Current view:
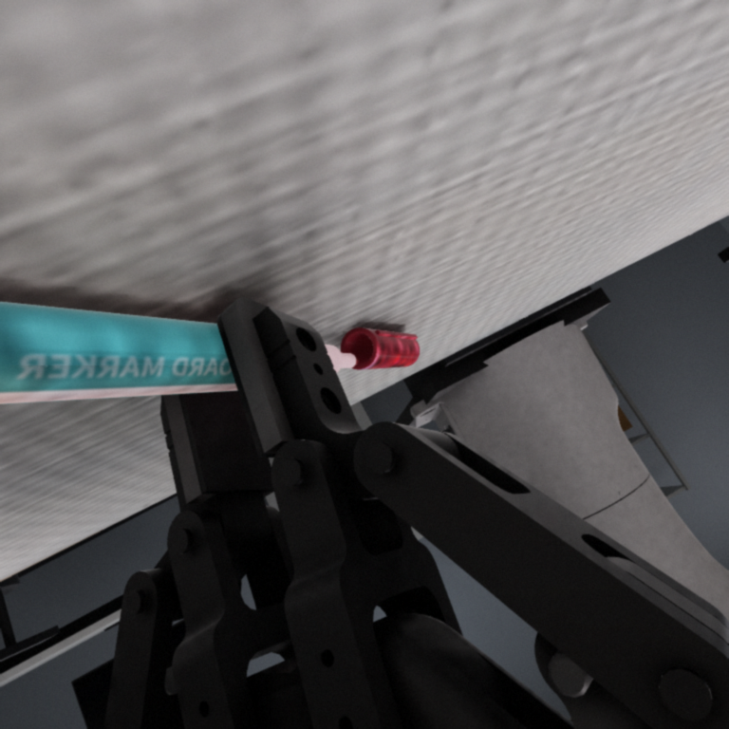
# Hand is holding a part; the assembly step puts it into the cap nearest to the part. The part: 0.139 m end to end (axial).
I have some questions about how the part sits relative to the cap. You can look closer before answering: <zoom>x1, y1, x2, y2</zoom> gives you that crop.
<zoom>300, 330, 400, 430</zoom>
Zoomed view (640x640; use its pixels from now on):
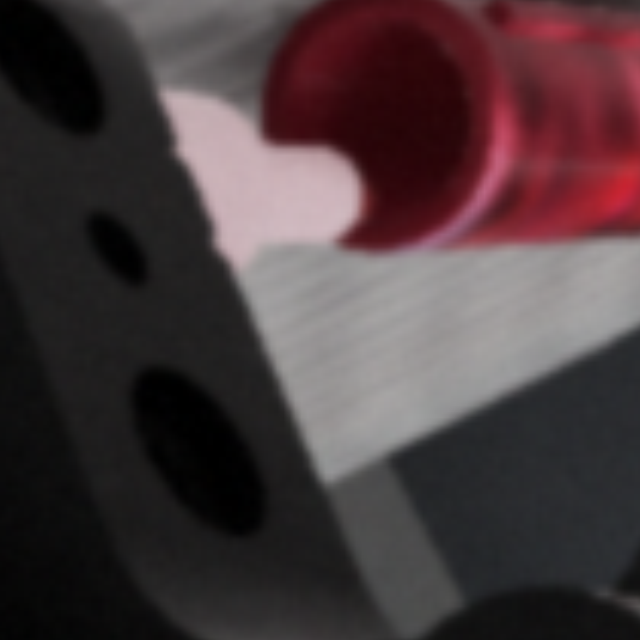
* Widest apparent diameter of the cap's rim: 203 px
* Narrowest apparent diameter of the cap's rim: 179 px
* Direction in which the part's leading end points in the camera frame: [0.45, 0.00, 0.89]
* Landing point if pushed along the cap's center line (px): [378, 195]
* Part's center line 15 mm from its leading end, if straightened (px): [228, 196]
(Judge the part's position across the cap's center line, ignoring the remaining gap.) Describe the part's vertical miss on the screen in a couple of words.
Too far down
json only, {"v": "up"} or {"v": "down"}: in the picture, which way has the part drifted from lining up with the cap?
{"v": "down"}
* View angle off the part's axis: 28°
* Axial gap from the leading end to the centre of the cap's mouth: 2.1 mm
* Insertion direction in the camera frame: [0.45, -0.01, 0.89]
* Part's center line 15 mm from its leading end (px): [228, 193]
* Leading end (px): [361, 195]
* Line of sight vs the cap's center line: 27°
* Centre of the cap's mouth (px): [375, 117]
